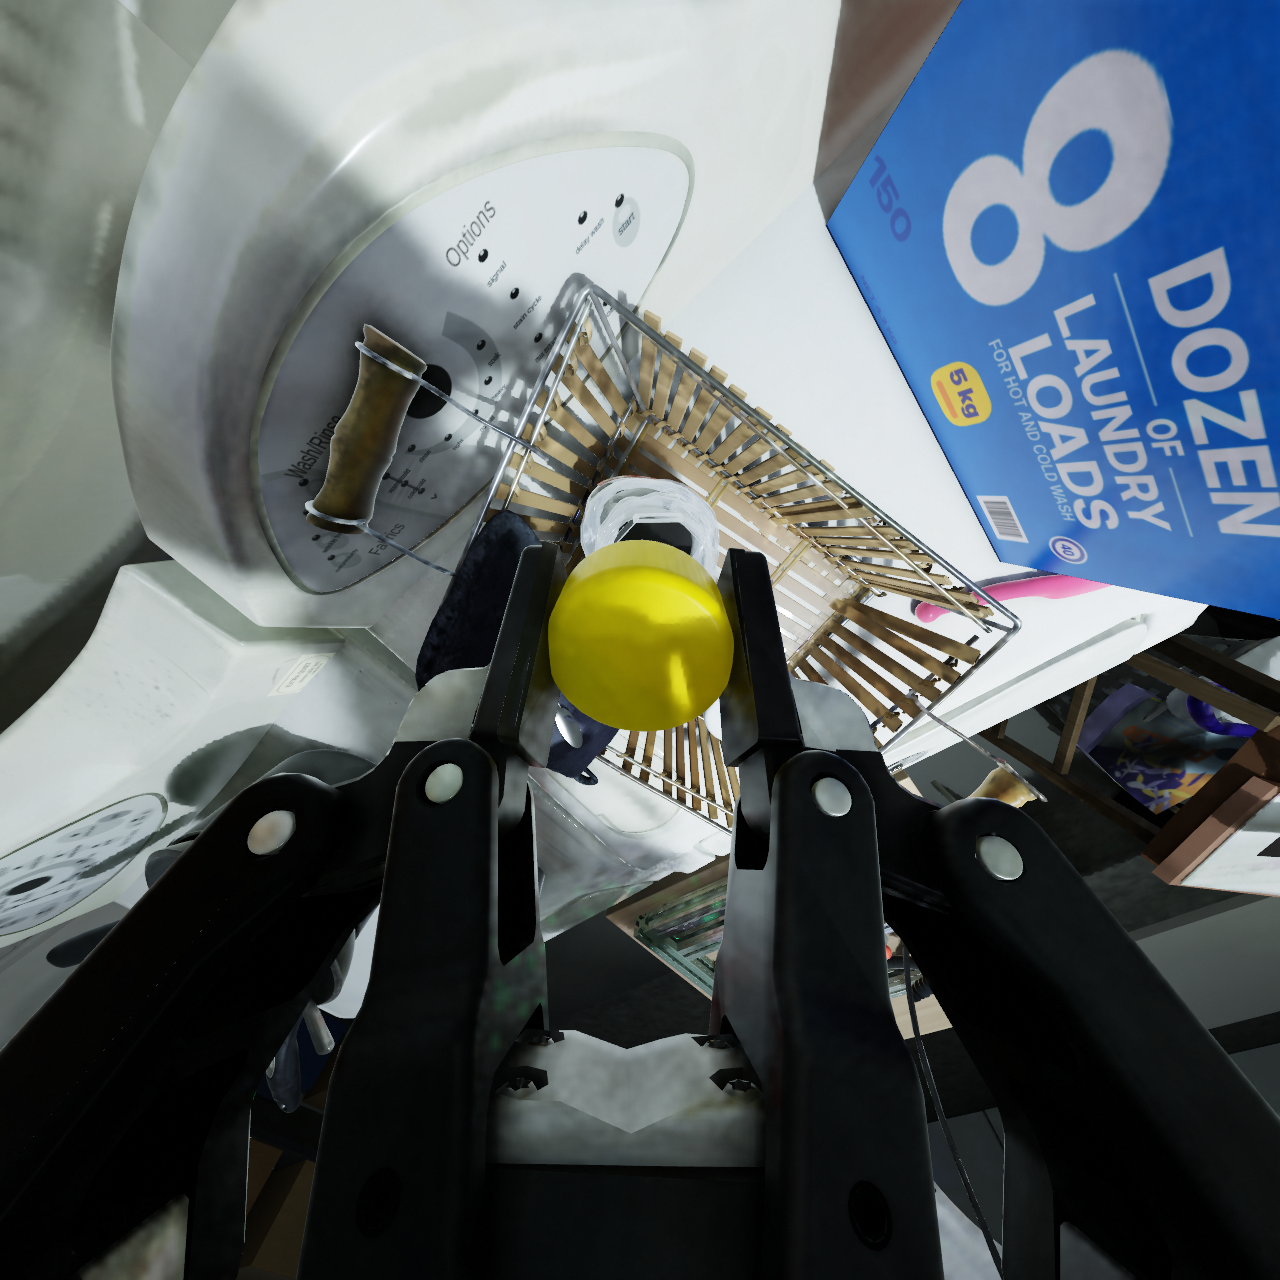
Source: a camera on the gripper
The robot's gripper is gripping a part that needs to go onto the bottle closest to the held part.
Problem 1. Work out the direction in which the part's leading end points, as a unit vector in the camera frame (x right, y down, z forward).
[0.03, -0.51, 0.86]
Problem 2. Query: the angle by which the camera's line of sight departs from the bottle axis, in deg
13 degrees
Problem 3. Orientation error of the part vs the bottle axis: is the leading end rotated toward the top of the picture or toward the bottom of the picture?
up
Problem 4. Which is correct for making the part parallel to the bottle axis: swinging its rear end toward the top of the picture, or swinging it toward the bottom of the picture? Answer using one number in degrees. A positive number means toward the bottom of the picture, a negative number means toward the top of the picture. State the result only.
-8
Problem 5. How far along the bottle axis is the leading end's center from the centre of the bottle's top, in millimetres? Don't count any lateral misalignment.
Hard to tell from nearly end-on: roughly 11 to 22 mm. A look from the side would settle it.
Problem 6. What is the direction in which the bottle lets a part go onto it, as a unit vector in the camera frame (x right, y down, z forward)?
[0.04, -0.38, 0.92]
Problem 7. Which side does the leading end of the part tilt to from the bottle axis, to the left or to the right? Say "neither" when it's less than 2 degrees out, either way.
neither
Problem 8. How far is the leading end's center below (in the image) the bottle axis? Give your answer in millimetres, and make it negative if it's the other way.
6.3
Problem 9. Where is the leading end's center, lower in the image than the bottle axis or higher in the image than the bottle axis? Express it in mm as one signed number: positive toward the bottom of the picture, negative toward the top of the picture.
6.3
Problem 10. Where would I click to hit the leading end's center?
[641, 621]
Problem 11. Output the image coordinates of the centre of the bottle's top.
[658, 576]
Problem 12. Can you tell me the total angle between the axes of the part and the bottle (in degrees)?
8 degrees
